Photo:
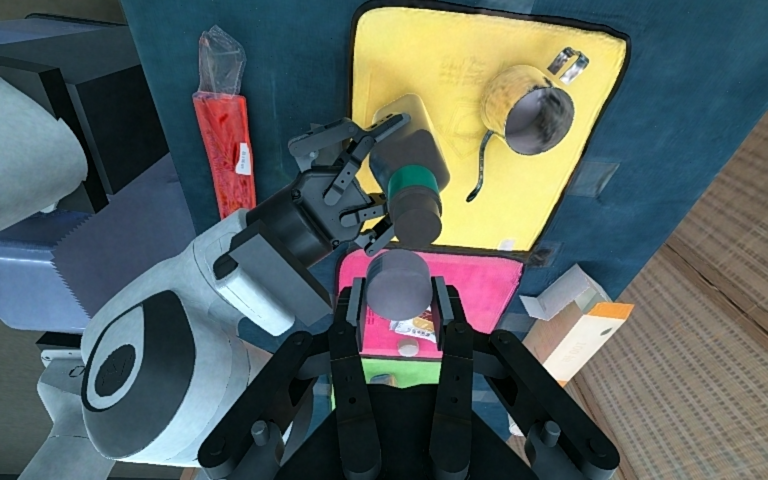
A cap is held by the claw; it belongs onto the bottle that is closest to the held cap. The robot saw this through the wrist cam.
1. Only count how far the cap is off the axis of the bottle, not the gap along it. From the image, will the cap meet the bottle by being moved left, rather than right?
No
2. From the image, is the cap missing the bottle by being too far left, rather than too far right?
Yes
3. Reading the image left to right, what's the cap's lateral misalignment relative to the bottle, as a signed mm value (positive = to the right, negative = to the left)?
-15.5 mm
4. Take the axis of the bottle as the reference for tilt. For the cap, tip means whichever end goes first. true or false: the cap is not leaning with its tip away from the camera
false
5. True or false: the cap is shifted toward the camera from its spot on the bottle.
False
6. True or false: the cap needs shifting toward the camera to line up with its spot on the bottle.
True
